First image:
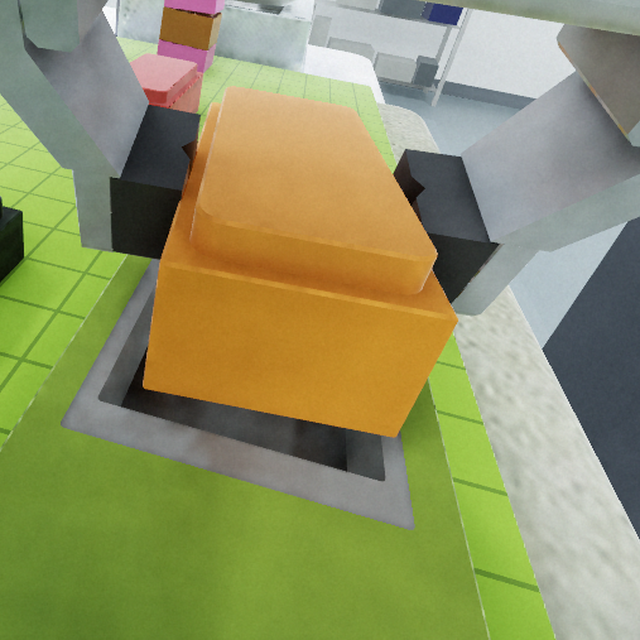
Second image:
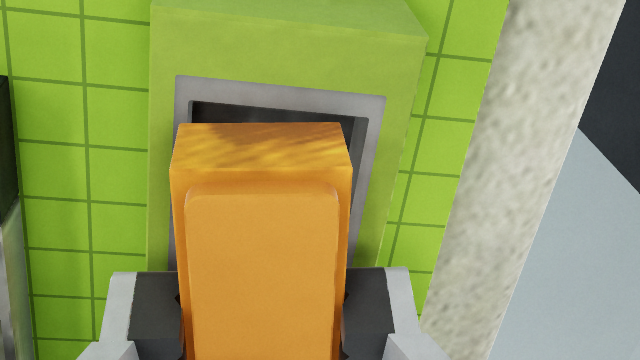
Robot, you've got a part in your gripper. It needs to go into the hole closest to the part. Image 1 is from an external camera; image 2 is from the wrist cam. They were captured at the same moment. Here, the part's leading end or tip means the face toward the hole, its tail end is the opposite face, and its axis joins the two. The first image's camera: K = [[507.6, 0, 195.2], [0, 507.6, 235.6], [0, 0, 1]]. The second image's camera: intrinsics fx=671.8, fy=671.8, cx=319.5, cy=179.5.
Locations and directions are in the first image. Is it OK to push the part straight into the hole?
No. Twist the part 6° clockwise, as seen from its tail end. Then push it straight in.
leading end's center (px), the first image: [266, 271]
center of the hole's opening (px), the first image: [265, 283]
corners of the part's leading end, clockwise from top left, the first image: [197, 182], [332, 207], [396, 439], [141, 389]
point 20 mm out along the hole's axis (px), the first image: [291, 182]
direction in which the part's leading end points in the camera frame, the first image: [-0.15, 0.85, 0.50]
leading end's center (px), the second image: [261, 253]
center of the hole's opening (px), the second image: [263, 247]
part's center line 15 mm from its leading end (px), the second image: [263, 297]
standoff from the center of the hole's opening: 2.5 mm
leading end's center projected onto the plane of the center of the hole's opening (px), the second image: [261, 247]
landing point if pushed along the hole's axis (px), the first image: [263, 282]
